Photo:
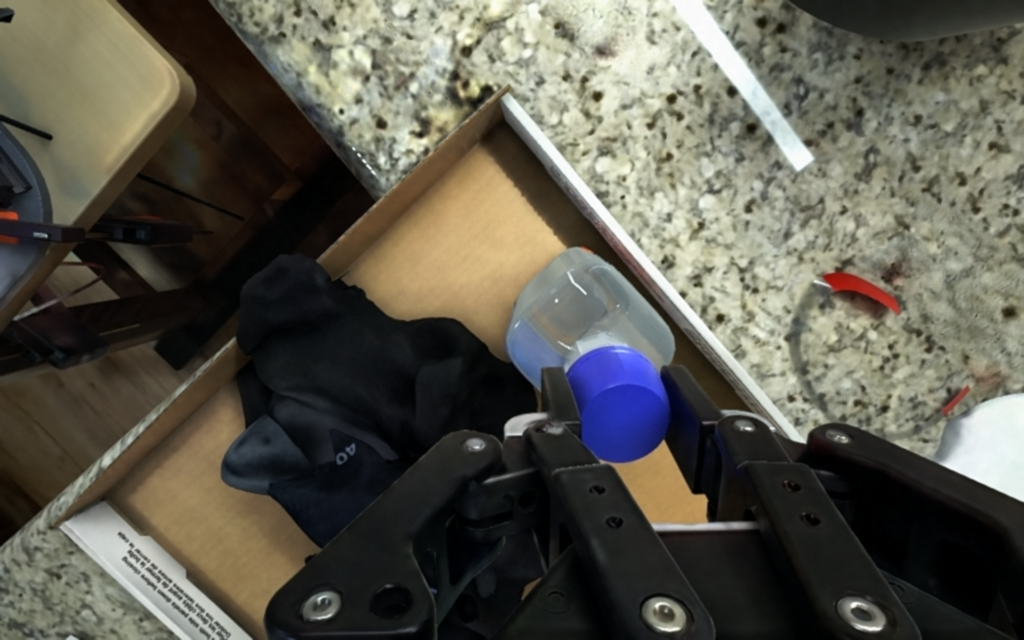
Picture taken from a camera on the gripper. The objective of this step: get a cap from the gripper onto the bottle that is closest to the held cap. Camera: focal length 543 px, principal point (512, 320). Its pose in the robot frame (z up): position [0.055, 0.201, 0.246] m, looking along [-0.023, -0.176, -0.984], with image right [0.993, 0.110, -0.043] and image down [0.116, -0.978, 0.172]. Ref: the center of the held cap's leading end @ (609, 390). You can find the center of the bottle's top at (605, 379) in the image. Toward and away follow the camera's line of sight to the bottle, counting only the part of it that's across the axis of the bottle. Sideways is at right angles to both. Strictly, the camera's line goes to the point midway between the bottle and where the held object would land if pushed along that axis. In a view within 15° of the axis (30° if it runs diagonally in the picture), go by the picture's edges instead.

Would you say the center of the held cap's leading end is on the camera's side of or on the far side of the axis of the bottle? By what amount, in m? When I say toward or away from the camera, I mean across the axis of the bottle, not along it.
0.000 m
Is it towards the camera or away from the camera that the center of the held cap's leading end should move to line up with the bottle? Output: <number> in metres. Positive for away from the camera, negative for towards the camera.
0.000
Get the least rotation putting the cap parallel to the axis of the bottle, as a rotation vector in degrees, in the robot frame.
[-8, -5, 0]
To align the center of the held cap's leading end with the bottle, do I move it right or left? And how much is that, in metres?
0.000 m
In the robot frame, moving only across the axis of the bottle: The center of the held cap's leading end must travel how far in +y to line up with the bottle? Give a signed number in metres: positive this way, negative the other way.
0.000
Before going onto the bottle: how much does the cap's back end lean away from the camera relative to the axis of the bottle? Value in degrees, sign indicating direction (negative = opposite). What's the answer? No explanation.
+9
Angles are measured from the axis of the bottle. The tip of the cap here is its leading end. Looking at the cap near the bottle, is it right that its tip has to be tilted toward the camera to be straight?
No
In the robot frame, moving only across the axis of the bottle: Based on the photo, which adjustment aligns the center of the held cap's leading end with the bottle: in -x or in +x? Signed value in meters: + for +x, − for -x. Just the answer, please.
0.000
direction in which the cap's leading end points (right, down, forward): [-0.03, -0.32, 0.95]
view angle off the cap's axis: 28 degrees
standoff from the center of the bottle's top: 0.014 m
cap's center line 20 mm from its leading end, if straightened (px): (618, 411)
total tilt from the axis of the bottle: 9 degrees
